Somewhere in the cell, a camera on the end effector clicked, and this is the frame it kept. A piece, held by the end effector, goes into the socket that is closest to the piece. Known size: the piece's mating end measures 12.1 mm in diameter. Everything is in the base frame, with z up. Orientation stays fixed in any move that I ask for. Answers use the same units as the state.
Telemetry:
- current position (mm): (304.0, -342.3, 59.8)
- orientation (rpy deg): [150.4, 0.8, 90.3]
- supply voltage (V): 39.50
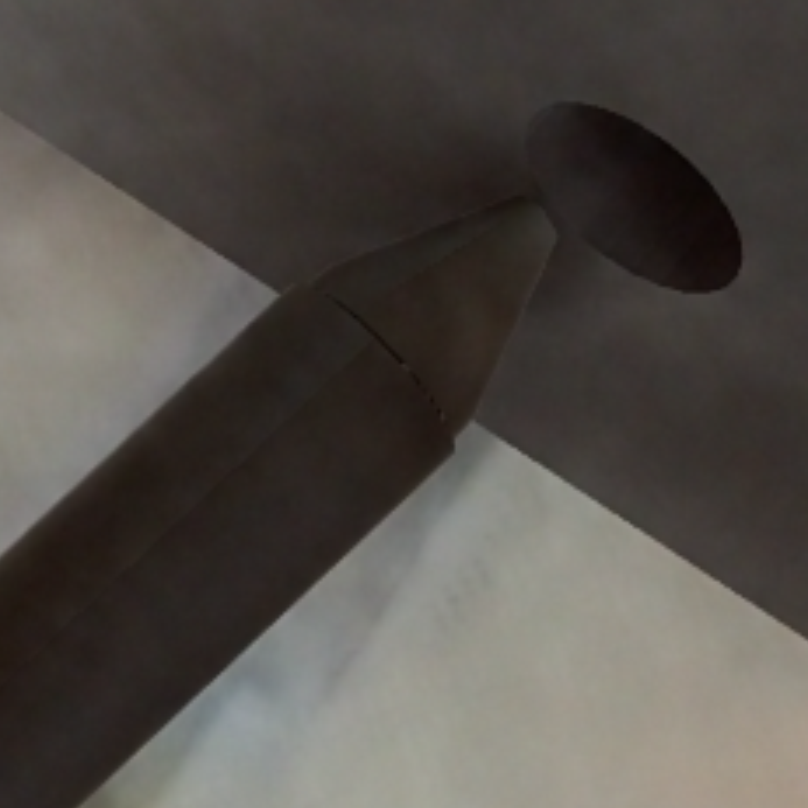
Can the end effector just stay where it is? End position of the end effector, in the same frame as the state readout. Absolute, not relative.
(304.0, -342.3, 59.8)
